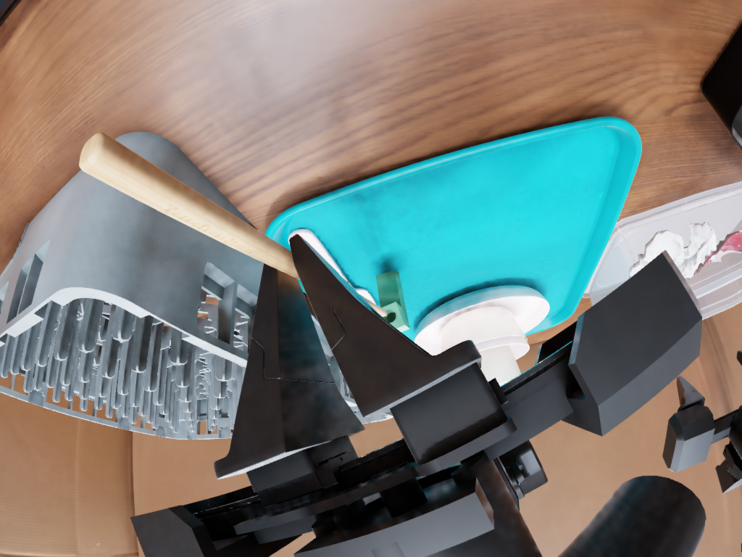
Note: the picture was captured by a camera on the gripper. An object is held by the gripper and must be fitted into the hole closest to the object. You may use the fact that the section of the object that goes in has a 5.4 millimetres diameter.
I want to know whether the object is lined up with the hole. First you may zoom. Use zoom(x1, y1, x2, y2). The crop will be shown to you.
zoom(340, 270, 440, 370)
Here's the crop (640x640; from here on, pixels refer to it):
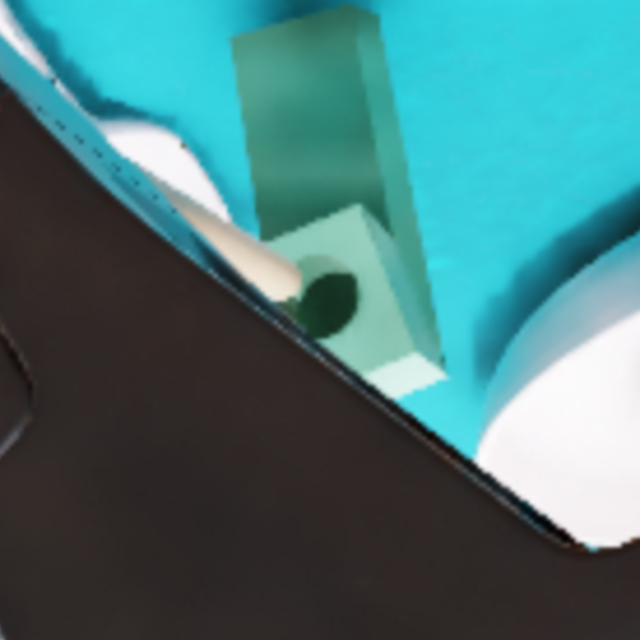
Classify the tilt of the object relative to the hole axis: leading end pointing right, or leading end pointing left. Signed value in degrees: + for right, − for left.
0
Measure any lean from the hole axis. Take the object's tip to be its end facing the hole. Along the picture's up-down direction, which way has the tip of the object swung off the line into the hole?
Upward
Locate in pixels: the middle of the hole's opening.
(317, 296)
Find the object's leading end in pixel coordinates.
(282, 280)
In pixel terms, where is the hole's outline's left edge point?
(274, 298)
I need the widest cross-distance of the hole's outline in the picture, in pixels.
87 px
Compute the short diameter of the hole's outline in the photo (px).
84 px
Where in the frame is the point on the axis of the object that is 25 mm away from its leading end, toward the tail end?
(234, 254)
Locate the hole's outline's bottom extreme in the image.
(317, 339)
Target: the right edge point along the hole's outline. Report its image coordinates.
(359, 295)
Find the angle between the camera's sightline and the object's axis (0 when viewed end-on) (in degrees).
14 degrees
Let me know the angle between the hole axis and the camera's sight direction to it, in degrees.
14 degrees
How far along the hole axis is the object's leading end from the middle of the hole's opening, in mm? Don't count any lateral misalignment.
Unclear when looking along the axis: about 0 to 22 mm. A look from the side would help.
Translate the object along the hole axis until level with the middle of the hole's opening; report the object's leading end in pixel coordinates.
(302, 294)
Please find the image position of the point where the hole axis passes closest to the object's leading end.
(298, 282)
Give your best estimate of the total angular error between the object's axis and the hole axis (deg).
2 degrees
